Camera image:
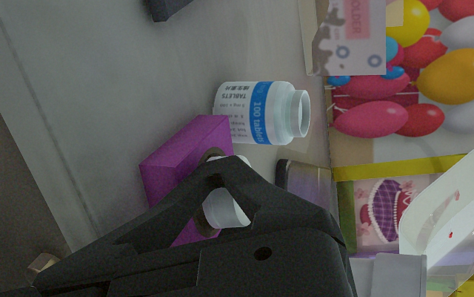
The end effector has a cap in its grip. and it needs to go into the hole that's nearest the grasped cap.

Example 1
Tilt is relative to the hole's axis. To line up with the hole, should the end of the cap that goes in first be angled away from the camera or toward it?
away
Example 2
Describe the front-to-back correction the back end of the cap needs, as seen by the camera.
Leaning toward the camera
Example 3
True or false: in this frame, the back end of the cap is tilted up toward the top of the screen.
True
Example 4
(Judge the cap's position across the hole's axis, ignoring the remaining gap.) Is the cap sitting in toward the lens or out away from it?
in
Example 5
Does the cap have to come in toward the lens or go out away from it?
out
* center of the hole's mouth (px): [213, 191]
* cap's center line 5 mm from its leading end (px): [227, 191]
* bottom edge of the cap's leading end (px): [217, 228]
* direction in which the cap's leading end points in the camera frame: [-0.94, 0.09, 0.34]
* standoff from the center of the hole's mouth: 2 mm
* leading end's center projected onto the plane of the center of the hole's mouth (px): [210, 191]
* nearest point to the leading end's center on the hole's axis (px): [218, 192]
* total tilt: 8 degrees
